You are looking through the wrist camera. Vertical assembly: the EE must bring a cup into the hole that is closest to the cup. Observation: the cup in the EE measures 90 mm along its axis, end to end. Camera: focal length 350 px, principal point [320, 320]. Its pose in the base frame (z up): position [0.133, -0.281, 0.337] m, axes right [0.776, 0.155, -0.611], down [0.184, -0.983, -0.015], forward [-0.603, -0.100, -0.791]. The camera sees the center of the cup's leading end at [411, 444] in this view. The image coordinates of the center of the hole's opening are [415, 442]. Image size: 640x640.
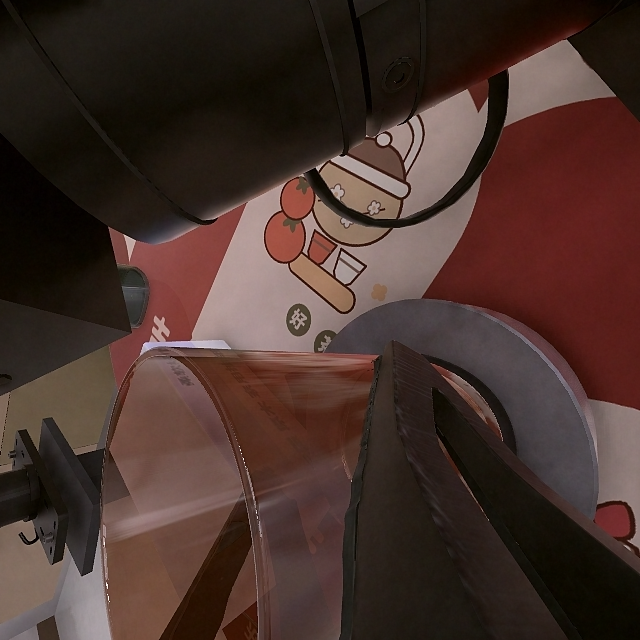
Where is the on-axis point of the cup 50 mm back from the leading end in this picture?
[311, 480]
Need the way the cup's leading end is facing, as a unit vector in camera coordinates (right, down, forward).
[0.70, 0.07, 0.71]
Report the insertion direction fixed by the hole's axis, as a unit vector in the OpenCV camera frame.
[0.61, 0.02, 0.79]
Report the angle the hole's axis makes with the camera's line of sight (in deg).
28°
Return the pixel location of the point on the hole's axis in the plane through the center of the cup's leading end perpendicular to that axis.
[410, 444]
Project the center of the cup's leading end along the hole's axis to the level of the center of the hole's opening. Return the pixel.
[415, 442]
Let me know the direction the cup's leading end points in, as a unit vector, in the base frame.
[0.13, -0.03, -0.99]
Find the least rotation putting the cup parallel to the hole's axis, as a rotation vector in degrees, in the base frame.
[2, 8, 0]
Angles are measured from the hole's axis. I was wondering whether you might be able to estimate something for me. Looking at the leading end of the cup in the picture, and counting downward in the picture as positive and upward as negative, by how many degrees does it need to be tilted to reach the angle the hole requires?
-3°
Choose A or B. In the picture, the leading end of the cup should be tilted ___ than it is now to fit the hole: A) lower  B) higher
B
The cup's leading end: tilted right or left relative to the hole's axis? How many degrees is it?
right, 7°
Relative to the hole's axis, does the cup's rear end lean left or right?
left
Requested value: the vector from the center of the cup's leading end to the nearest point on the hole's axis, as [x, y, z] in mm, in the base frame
[-0.1, 0.0, 0.0]
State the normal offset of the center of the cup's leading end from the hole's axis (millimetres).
0.1 mm
